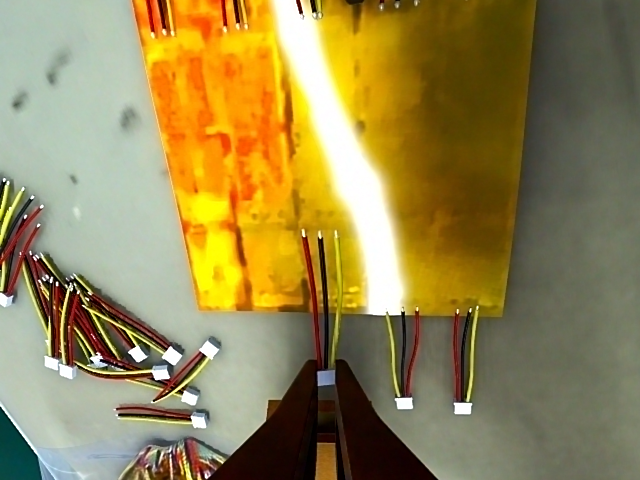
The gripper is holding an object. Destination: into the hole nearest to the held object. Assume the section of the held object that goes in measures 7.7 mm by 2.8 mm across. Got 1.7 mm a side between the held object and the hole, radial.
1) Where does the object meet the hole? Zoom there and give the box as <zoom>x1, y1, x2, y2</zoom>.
<zoom>230, 260, 410, 440</zoom>
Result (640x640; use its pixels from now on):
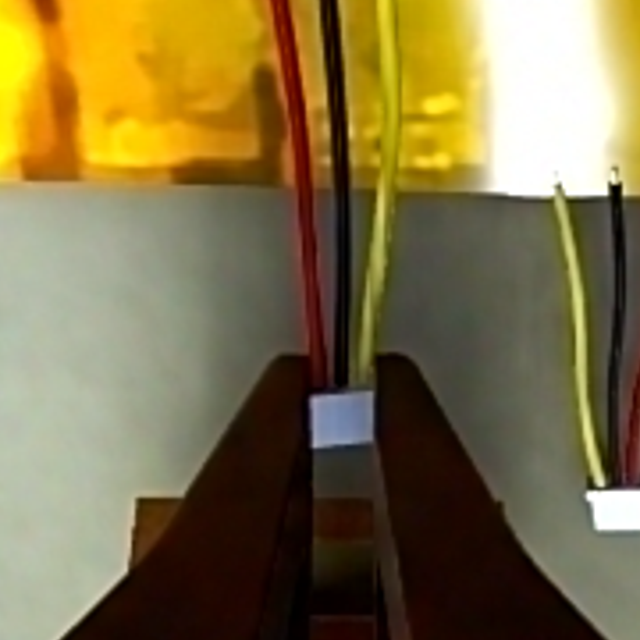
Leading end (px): (339, 435)
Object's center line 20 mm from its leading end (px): (344, 254)
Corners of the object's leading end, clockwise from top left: (301, 425), (372, 419), (378, 444), (305, 452)
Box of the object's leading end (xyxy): [301, 419, 378, 452]
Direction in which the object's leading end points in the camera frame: [-0.01, 0.89, 0.46]
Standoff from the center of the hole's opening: 15 mm
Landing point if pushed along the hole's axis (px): (333, 526)

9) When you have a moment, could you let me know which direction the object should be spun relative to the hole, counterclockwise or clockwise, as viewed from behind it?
Clockwise

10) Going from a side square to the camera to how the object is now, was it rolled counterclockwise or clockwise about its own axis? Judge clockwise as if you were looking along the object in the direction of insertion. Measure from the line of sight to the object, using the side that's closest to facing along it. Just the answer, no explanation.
Counterclockwise

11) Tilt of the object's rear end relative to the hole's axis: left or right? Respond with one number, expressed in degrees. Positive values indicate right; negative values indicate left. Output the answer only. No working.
-2

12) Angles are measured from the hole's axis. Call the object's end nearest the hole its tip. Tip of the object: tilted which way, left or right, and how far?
2° to the right

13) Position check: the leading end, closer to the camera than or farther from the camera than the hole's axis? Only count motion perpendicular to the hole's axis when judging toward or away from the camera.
Farther

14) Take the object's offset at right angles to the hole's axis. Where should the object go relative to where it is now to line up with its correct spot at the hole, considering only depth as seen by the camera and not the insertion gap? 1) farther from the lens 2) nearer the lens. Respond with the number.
2

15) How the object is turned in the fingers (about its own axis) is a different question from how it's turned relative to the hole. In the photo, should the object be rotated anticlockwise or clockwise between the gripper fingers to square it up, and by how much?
It should be rotated 9° clockwise between the fingers.

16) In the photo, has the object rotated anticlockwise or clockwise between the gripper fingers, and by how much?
It has rotated 9° anticlockwise between the fingers.

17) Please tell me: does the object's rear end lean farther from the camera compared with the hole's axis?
Yes

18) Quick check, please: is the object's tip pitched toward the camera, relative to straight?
Yes
